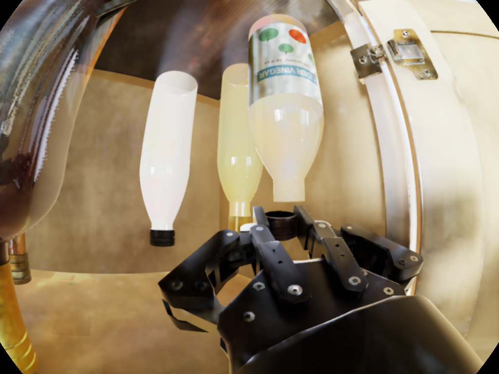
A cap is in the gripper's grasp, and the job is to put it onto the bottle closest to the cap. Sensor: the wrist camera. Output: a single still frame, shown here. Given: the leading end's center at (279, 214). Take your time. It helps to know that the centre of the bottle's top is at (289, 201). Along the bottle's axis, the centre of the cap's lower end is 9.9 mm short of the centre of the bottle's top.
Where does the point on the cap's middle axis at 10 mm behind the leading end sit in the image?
(279, 226)
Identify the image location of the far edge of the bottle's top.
(288, 202)
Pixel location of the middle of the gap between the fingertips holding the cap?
(277, 216)
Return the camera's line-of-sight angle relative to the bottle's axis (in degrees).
86
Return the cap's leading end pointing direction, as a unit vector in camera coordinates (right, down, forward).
[-0.01, -1.00, -0.08]
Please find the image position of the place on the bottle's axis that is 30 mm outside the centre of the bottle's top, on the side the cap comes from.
(289, 239)
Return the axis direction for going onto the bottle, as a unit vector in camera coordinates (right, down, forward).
[0.00, -0.99, 0.13]
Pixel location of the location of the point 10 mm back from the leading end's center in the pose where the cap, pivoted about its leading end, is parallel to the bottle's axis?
(279, 226)
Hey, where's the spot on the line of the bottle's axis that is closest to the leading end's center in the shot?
(289, 213)
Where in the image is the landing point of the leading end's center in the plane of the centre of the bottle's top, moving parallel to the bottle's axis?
(279, 201)
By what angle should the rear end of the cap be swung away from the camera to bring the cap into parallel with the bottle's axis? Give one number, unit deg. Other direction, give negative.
-12
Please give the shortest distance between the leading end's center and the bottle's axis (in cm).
0.84
